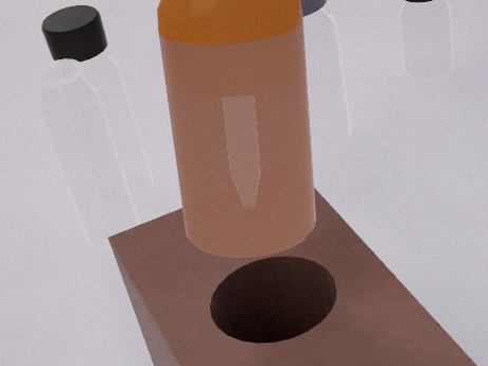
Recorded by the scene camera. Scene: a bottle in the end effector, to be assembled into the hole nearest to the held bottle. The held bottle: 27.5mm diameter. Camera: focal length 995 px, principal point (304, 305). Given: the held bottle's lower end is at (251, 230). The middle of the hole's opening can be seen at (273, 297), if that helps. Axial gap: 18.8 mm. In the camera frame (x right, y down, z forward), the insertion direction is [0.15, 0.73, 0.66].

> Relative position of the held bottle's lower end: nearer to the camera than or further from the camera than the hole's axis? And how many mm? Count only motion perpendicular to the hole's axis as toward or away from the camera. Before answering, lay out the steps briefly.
Leading end at (251, 230), hole at (273, 297)
Gap along the axis ≈ 18.8 mm
Pushed straight in, it lands at (266, 295)
Its miss has a component of 3.1 px further from the camera
Scale that way ≈ 2.9 px/mm
Offset = 3.1 / 2.9 = 1.1 mm
=> further, 1.1 mm
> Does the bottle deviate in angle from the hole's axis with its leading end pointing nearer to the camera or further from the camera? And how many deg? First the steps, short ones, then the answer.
If it were straight, the bottle would be seen about 53° from end-on
It's seen about 65° from end-on
Its upper end leans 65 - 53 = 12° further from the camera, so its leading end points nearer to the camera
=> nearer, 12 degrees
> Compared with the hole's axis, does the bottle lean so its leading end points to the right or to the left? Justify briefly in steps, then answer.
Leading end at (251, 230)
30 mm back along its center line: (237, 92)
If it were straight, that would be at (222, 108)
The difference has a component of 18.2 px to the right
At about 5.14 px/mm, that's 18.2 / 5.14 = 3.5 mm
Its upper end leans asin(3.5 / 30) = 7° that way, so its leading end points to the left
=> left
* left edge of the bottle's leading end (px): (185, 238)
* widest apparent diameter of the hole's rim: 129 px
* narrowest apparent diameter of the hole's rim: 84 px
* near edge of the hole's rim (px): (283, 340)
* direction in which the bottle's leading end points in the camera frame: [0.06, 0.87, 0.50]
